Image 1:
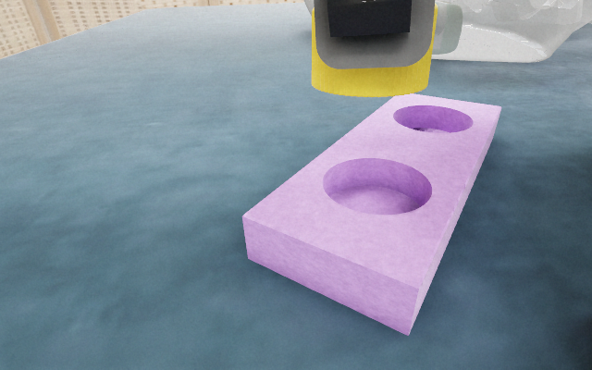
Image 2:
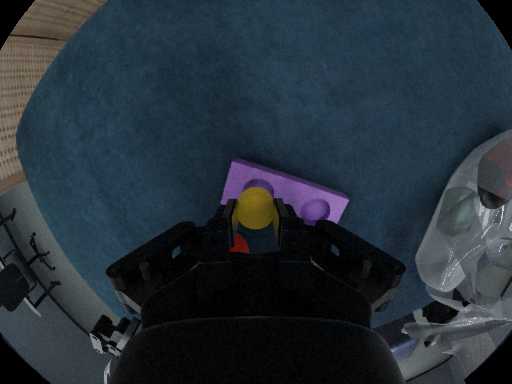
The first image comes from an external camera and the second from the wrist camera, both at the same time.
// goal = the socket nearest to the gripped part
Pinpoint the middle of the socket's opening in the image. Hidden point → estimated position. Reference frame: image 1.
(375, 182)
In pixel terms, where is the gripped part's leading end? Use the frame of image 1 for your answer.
(367, 83)
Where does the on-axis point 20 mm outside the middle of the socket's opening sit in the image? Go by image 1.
(382, 120)
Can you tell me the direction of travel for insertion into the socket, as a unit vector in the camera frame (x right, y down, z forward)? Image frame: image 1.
[0.03, 0.85, 0.53]
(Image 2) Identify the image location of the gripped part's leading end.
(255, 203)
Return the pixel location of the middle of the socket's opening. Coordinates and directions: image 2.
(258, 194)
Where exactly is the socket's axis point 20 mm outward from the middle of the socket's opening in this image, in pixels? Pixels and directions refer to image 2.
(256, 203)
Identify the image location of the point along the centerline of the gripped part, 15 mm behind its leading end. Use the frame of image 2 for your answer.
(255, 211)
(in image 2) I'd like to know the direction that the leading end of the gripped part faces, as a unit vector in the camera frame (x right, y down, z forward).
[0.01, -0.37, 0.93]
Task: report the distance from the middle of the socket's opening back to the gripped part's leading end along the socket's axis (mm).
29.7 mm
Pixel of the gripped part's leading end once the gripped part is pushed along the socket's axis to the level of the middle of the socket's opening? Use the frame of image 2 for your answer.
(258, 189)
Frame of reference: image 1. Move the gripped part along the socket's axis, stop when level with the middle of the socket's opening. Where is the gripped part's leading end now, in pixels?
(360, 180)
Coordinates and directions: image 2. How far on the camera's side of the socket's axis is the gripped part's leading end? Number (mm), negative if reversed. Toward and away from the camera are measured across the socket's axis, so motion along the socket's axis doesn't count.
4.6
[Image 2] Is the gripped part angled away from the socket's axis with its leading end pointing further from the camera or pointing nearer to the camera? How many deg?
Further, 2°
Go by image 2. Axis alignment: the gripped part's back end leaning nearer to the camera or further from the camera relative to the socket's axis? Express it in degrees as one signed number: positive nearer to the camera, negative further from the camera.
2
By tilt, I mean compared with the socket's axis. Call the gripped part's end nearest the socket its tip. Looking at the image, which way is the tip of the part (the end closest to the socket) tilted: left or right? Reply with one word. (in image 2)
left
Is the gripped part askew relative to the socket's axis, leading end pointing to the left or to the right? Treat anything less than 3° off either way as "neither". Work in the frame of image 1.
neither
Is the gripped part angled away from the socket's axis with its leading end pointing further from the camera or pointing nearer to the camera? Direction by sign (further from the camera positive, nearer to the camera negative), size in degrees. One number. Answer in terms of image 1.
-4
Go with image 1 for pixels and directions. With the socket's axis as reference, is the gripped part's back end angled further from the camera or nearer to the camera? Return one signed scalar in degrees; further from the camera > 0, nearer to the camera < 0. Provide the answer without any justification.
4
